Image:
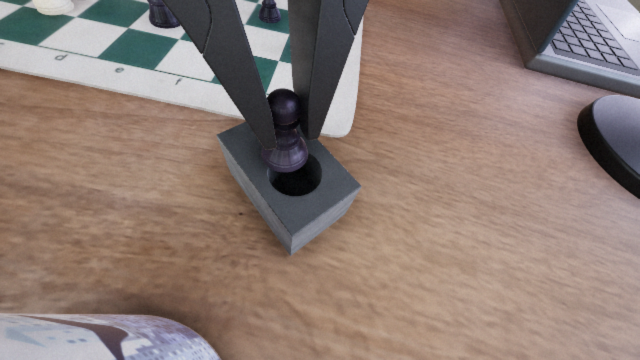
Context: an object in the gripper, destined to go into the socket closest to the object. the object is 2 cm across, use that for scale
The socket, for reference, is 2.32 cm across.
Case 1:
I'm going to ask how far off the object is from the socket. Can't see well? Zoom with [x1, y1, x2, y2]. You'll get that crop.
[200, 50, 370, 220]
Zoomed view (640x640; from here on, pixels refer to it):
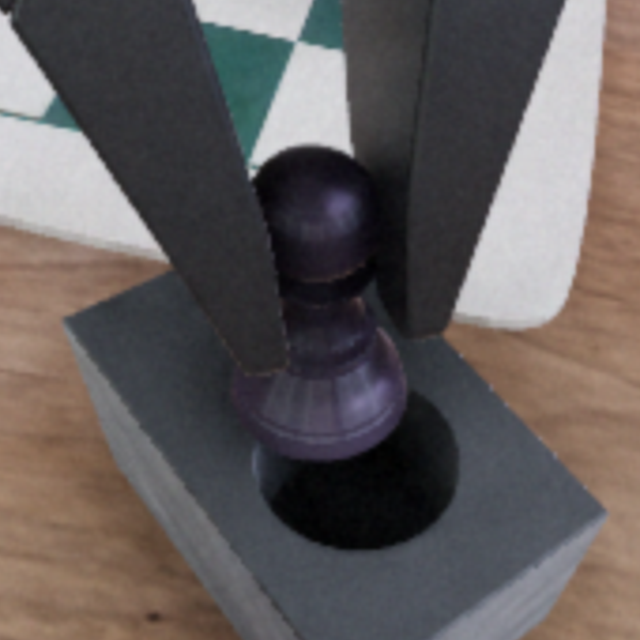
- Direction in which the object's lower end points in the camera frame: [-0.10, 0.53, 0.84]
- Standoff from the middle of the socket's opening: 0.8 mm

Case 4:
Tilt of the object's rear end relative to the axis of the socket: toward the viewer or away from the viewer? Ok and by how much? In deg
Away, 3°

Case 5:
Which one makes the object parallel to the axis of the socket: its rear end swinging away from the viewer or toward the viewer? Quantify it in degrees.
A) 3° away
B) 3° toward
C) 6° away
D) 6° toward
B
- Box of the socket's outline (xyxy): [253, 374, 460, 550]
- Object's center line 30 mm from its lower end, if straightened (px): (321, 186)
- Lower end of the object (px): (320, 390)
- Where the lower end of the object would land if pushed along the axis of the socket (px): (320, 394)
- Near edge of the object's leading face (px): (316, 462)
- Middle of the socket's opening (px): (358, 457)

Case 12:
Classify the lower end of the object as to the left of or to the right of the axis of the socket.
Left

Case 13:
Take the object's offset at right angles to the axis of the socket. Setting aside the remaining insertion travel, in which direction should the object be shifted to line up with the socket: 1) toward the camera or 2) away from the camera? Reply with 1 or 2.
1

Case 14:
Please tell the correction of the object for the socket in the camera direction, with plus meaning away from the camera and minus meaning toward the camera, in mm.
-8.4 mm
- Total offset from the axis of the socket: 9.6 mm
